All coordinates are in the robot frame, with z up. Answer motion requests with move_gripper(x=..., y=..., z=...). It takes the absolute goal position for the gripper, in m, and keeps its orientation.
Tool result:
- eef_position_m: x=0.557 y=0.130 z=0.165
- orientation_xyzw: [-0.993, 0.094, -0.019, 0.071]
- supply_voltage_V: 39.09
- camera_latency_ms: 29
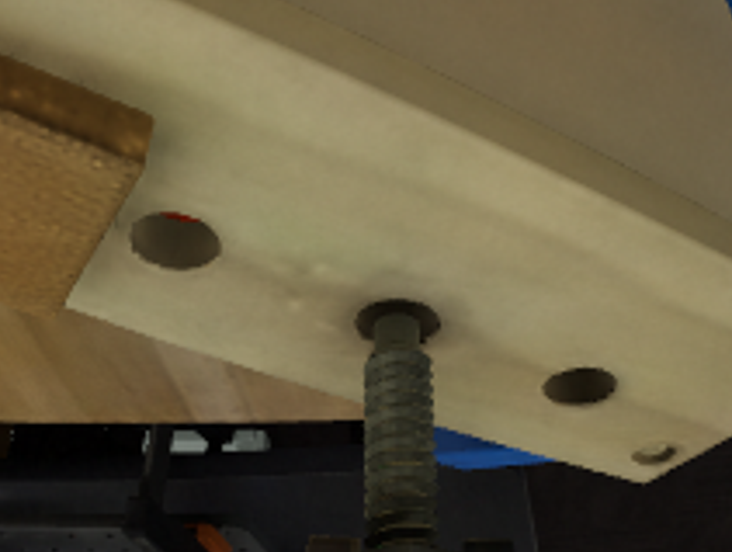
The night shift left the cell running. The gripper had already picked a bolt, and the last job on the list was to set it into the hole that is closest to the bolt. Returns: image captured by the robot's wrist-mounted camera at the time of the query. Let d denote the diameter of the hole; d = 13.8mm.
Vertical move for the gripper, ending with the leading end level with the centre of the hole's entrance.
move_gripper(x=0.557, y=0.130, z=0.164)
